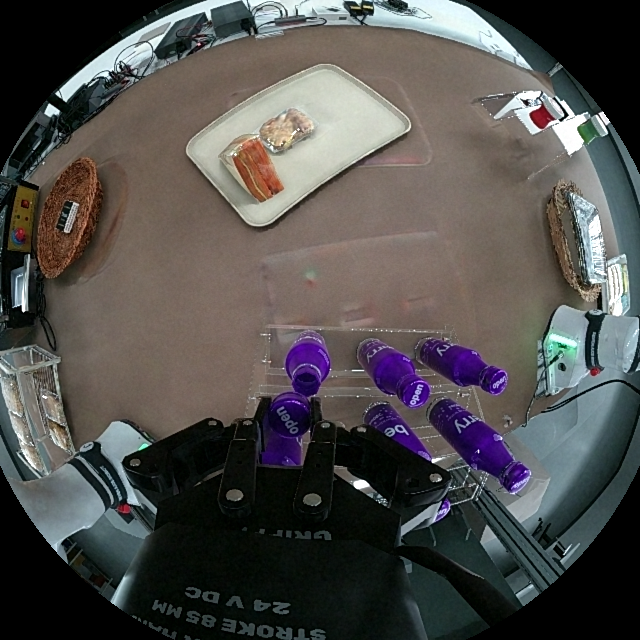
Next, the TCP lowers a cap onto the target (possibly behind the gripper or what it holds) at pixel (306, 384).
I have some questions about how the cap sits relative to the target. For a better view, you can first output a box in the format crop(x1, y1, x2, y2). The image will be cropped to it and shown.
crop(240, 350, 340, 450)
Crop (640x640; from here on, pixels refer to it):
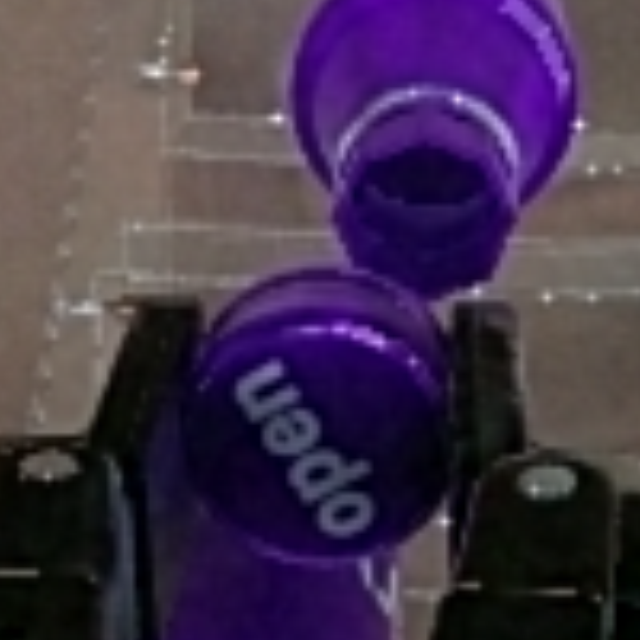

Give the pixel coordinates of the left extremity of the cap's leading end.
(196,370)

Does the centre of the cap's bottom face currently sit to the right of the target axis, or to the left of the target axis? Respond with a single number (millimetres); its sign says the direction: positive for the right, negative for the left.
-8

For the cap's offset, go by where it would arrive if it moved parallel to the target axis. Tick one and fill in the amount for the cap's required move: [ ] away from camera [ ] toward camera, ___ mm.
Toward camera, 9 mm

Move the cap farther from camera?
No

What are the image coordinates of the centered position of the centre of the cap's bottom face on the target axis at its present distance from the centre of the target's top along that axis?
(415,330)

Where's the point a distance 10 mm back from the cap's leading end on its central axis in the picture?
(321,421)

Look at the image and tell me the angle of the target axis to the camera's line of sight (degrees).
20

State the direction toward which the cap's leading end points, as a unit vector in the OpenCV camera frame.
[-0.04, 0.05, 1.00]

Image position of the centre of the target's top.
(424,219)

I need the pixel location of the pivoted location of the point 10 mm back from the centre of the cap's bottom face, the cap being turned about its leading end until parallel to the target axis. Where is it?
(321,432)

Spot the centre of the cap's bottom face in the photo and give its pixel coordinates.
(328,391)

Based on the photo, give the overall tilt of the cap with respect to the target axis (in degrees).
7
